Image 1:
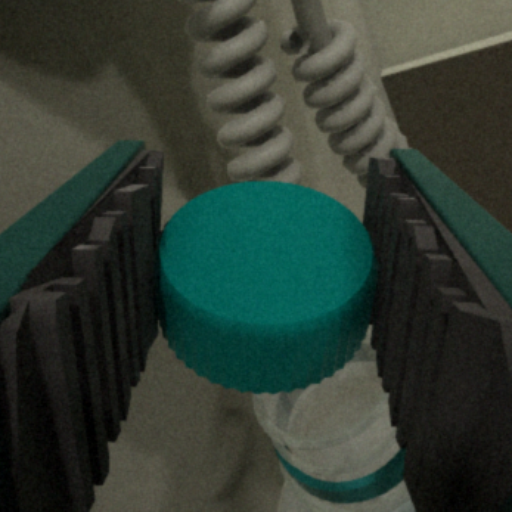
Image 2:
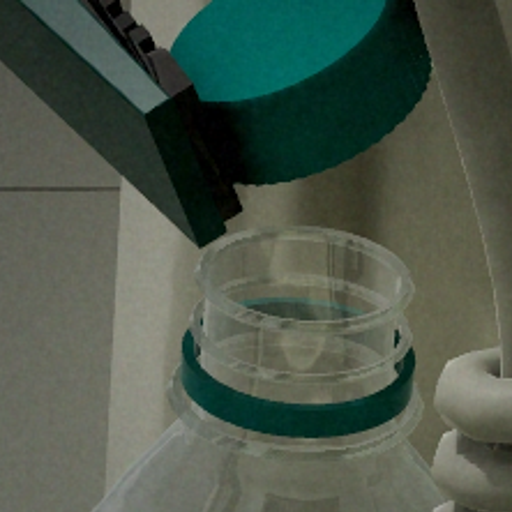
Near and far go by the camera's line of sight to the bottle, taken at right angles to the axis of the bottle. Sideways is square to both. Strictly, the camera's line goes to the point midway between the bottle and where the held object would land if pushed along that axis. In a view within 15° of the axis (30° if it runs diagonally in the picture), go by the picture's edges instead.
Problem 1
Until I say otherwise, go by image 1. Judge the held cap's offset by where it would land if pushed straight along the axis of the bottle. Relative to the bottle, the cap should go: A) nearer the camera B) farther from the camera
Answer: B
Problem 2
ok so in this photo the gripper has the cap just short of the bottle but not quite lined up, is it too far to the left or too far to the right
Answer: too far to the left
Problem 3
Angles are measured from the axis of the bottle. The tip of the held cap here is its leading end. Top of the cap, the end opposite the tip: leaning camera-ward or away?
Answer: Camera-ward
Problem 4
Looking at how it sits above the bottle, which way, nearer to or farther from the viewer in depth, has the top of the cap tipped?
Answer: Toward the viewer
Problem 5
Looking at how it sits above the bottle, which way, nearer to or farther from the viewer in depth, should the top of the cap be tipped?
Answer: Away from the viewer
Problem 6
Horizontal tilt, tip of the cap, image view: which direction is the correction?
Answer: Right
